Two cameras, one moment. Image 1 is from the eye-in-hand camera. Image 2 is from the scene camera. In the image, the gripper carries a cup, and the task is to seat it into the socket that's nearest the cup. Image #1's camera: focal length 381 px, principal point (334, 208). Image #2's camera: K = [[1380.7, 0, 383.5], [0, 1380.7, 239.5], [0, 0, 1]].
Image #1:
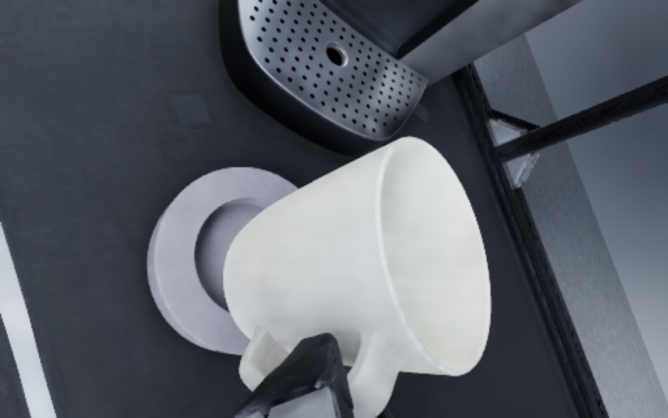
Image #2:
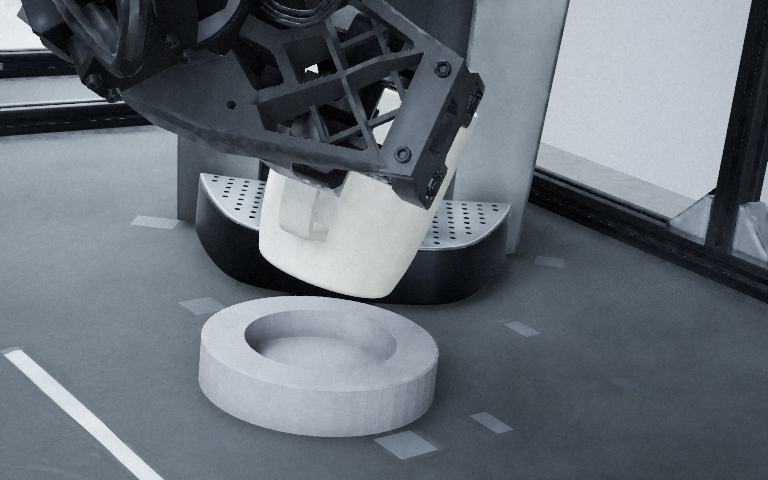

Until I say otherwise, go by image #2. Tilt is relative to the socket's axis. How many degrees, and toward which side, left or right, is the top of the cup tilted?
14 degrees, right
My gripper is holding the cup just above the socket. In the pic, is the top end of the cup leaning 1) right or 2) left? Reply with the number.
1
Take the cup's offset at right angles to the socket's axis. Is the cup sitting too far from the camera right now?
No
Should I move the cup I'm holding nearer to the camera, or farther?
I should move it farther.
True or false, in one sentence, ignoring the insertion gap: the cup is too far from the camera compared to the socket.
False, it is not too far from the camera.
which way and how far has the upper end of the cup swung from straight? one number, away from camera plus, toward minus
+7°
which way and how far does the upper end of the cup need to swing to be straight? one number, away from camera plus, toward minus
-7°
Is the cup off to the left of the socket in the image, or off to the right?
It's off to the left.
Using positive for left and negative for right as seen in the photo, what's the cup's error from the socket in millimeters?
+1.4 mm
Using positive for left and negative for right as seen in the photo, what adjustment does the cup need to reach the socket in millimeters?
-1.4 mm
